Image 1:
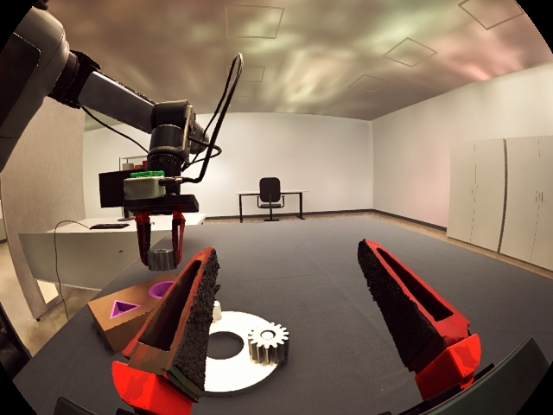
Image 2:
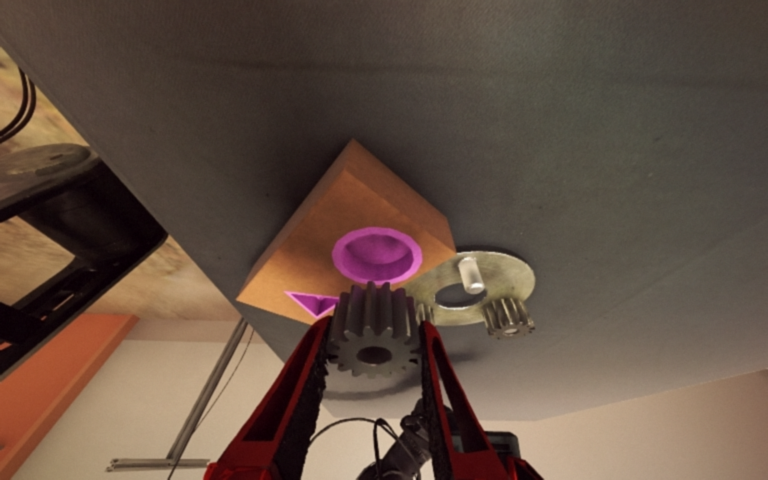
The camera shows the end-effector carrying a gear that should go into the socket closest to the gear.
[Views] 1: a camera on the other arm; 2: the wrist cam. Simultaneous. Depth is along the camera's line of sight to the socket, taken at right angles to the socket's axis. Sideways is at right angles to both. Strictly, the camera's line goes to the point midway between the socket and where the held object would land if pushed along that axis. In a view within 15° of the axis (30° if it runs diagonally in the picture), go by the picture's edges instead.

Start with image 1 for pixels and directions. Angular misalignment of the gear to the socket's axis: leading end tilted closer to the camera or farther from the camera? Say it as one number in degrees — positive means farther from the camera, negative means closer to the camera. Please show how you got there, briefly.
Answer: If it were straight, the gear would be seen about 69° from end-on
It's seen about 79° from end-on
Its rear end leans 79 - 69 = 10° farther from the camera, so its leading end points closer to the camera
=> -10

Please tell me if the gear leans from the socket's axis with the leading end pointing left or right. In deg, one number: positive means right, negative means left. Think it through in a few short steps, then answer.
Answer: Leading end at (162, 268)
20 mm back along its center line: (161, 254)
If it were straight, that would be at (160, 255)
The difference has a component of 1.1 px right
At about 0.68 px/mm, that's 1.1 / 0.68 = 1.6 mm
Its rear end leans asin(1.6 / 20) = 5° that way, so its leading end points left
=> -5

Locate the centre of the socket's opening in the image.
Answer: (166, 289)

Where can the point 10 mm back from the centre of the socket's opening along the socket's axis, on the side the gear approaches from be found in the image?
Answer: (165, 283)

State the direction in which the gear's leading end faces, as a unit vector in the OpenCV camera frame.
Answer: [0.04, 1.00, -0.06]

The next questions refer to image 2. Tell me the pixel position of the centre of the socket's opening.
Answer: (377, 260)

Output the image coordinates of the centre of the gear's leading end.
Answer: (375, 308)

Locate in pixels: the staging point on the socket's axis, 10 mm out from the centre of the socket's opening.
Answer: (376, 273)

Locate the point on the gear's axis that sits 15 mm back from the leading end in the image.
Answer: (375, 334)

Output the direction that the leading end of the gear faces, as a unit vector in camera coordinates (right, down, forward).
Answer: [-0.01, -0.56, 0.83]

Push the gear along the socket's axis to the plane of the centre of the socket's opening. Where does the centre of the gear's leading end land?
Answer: (377, 260)

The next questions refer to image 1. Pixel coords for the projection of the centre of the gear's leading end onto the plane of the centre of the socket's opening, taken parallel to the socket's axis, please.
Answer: (167, 289)
